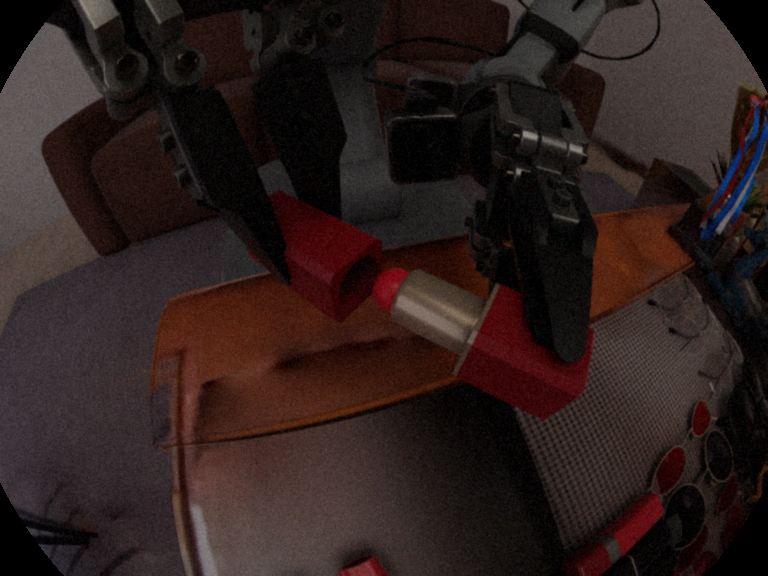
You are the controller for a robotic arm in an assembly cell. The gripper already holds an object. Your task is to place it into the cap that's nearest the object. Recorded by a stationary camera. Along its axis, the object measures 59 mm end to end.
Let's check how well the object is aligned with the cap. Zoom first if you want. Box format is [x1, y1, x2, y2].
[320, 140, 590, 410]
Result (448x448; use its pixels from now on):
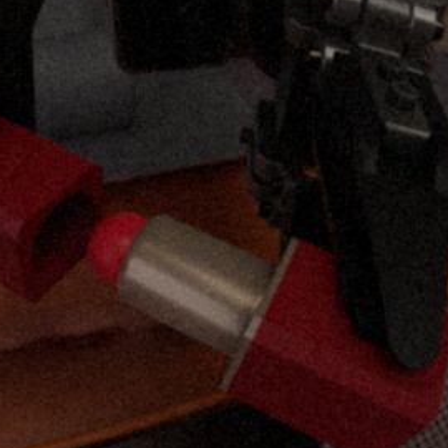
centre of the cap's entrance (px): (64, 235)
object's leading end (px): (95, 234)
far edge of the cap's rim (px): (83, 246)
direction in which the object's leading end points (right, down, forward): [-0.84, -0.41, 0.35]
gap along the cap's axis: 4 mm
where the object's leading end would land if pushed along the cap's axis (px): (78, 224)
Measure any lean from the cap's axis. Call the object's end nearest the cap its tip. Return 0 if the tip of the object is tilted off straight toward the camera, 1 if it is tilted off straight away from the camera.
0
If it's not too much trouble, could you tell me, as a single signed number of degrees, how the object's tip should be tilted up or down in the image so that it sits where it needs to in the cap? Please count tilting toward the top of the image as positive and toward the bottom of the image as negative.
+5°
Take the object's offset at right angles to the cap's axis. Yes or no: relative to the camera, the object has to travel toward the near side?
Yes
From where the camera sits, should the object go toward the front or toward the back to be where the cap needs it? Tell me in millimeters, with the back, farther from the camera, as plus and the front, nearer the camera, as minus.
-2 mm
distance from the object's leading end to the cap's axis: 4 mm
